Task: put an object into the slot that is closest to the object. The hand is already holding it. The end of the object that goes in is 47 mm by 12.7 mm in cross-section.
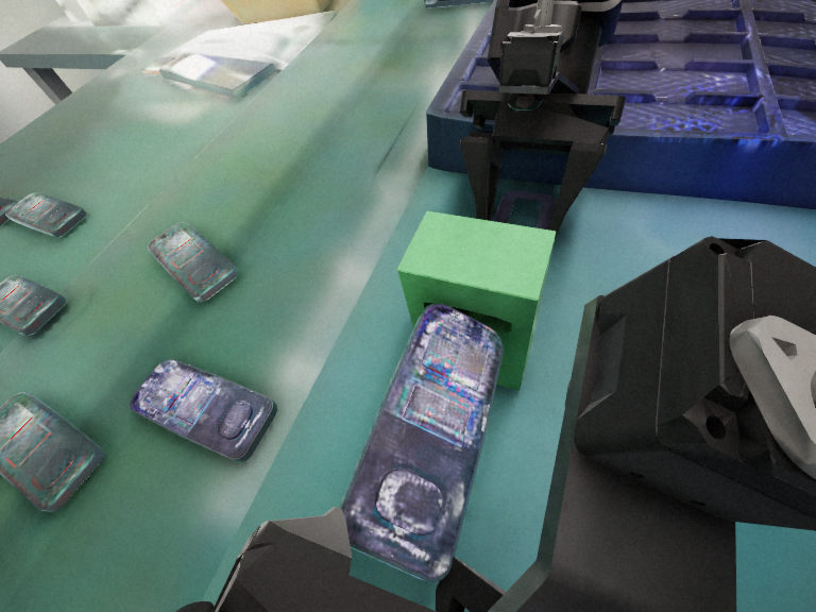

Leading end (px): [465, 319]
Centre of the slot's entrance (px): [466, 317]
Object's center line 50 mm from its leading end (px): [438, 402]
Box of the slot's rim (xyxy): [423, 302, 512, 332]
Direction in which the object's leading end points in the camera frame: [0.33, -0.75, 0.57]
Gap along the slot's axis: 2 mm
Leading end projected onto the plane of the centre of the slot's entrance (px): [466, 316]
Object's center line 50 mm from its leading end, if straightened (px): [434, 405]
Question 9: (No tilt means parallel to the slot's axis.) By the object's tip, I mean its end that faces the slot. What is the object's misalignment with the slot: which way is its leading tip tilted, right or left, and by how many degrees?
Left, 2 degrees
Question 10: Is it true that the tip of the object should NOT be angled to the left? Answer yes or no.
yes
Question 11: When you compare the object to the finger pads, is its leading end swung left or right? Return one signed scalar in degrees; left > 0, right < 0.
-1
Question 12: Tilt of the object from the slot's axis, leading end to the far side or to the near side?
Far side
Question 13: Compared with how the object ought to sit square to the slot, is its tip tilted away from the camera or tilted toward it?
Away from the camera
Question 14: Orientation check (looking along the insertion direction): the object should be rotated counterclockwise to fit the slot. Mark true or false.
True
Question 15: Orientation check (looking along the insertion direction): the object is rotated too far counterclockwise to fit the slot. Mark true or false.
False
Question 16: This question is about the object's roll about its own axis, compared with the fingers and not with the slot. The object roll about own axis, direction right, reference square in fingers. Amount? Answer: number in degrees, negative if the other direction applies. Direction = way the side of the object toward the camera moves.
0
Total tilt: 6°
